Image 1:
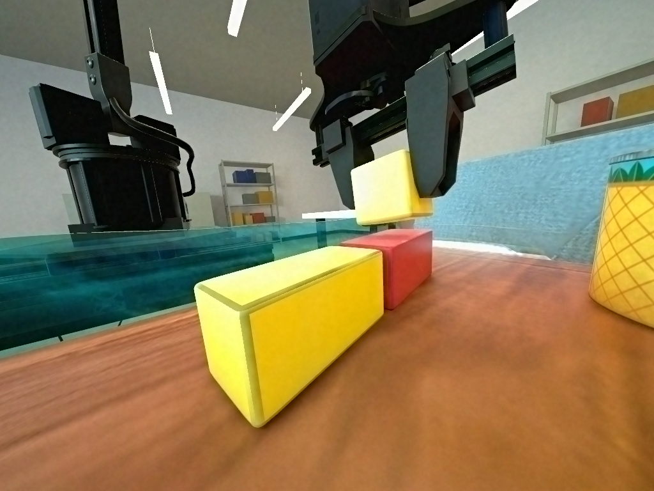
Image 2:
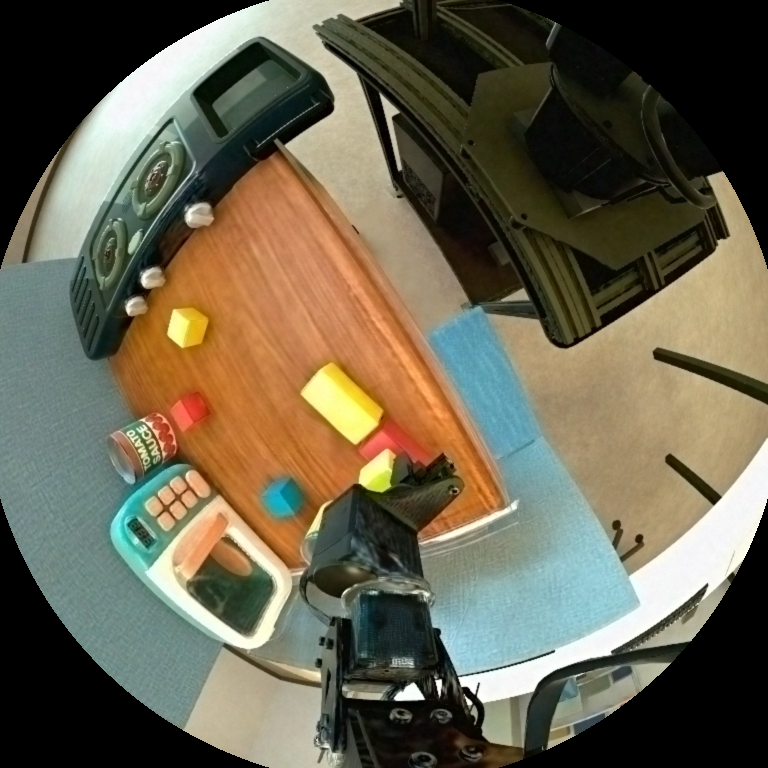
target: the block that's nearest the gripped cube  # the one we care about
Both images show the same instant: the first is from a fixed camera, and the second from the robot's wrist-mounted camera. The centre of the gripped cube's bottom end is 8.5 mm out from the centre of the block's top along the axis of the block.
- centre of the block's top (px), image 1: [390, 235]
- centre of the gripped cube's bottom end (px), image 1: [395, 220]
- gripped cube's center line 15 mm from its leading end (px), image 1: [392, 192]
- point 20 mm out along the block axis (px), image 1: [389, 199]
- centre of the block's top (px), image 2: [397, 465]
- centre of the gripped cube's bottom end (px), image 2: [386, 470]
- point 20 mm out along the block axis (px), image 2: [394, 480]
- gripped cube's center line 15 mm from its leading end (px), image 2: [386, 481]
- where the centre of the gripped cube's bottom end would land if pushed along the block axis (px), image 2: [387, 464]
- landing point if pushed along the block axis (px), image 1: [395, 237]
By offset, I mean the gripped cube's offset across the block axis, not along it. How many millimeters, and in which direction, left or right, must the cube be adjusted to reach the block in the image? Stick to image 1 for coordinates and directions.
3 mm, left
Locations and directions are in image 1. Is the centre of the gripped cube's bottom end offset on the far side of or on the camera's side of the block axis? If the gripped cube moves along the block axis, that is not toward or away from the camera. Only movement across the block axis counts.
camera's side
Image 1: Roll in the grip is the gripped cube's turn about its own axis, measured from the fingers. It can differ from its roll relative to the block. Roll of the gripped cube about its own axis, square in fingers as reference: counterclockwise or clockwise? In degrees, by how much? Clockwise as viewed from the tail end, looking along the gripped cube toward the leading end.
1° clockwise
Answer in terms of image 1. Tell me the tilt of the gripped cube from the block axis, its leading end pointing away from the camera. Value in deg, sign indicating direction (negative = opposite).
-6
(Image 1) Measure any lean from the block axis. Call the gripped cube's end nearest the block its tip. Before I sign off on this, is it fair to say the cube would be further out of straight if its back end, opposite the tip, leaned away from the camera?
Yes
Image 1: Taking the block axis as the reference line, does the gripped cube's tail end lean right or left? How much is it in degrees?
5° left
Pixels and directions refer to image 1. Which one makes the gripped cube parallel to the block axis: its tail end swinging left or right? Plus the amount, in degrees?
5° right
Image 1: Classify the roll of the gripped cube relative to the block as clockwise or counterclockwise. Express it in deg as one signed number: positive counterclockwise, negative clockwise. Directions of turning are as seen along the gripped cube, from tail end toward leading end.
-3
